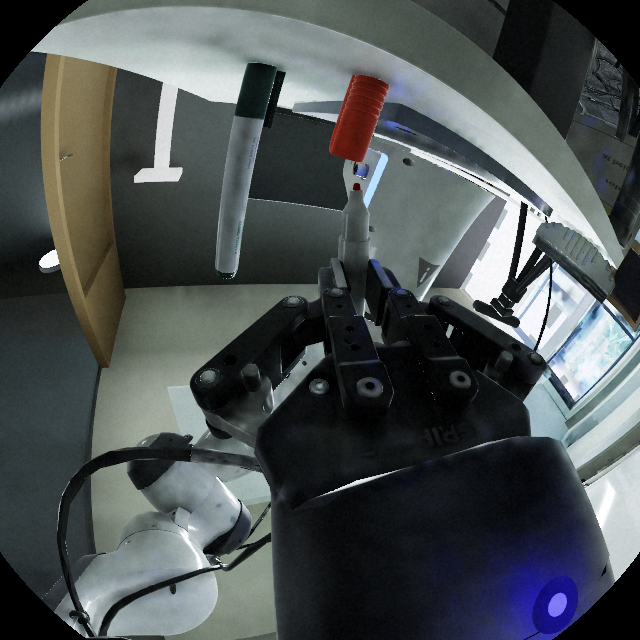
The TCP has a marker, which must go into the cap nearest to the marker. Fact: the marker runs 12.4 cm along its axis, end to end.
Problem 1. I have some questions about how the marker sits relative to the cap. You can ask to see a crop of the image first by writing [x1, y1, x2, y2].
[310, 150, 410, 250]
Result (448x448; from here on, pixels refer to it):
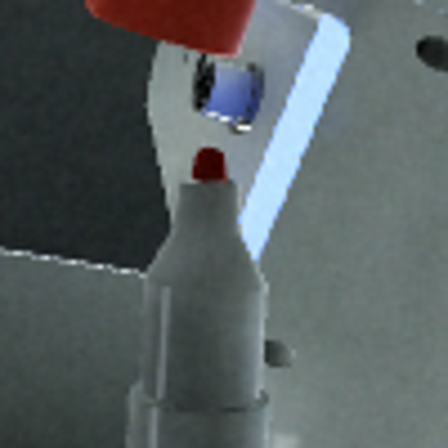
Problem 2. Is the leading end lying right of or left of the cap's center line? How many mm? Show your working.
Leading end at (210, 147), cap at (163, 33)
Gap along the axis ≈ 11.7 mm
Pushed straight in, it lands at (240, 54)
Its miss has a component of 80.2 px right
Scale that way ≈ 9.17 px/mm
Offset = 80.2 / 9.17 = 8.7 mm
=> 8.7 mm right
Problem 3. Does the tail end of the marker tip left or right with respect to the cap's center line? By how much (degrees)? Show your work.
Leading end at (210, 147)
30 mm back along its center line: (200, 392)
If it were straight, that would be at (136, 373)
The difference has a component of 65.0 px right
At about 8.19 px/mm, that's 65.0 / 8.19 = 7.9 mm
Its tail end leans asin(7.9 / 30) = 15° that way, so its leading end points left
=> 15° right
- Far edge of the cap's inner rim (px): (166, 29)
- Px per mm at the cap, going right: 9.3
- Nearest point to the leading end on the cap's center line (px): (133, 129)
